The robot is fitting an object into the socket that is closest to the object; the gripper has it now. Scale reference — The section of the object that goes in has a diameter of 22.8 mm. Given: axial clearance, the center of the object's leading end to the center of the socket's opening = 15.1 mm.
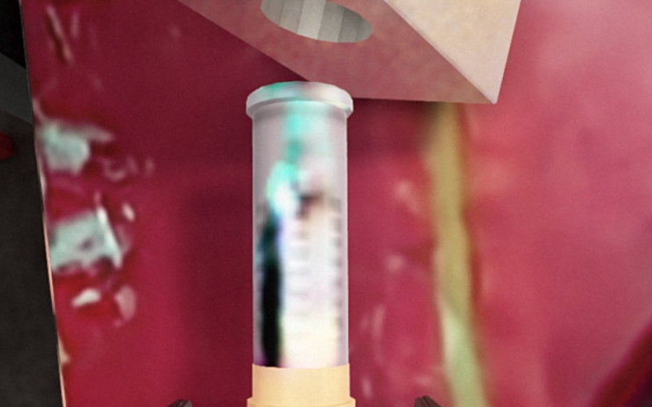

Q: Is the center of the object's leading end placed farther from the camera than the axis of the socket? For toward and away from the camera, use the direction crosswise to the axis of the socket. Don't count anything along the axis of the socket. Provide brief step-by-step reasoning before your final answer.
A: Leading end at (299, 97), socket at (316, 20)
Gap along the axis ≈ 15.1 mm
Pushed straight in, it lands at (314, 29)
Its miss has a component of 9.1 px farther from the camera
Scale that way ≈ 1.61 px/mm
Offset = 9.1 / 1.61 = 5.7 mm
=> Yes
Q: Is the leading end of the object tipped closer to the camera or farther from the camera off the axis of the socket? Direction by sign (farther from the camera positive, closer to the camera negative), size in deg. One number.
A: 5
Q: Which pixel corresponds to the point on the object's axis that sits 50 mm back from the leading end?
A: (300, 325)
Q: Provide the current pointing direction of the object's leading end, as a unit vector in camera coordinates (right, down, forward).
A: [-0.01, -1.00, 0.03]
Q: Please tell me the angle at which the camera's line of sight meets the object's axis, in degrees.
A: 73°
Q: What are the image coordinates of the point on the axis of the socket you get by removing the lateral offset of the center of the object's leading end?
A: (300, 91)
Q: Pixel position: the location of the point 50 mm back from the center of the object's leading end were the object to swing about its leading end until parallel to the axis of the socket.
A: (249, 319)
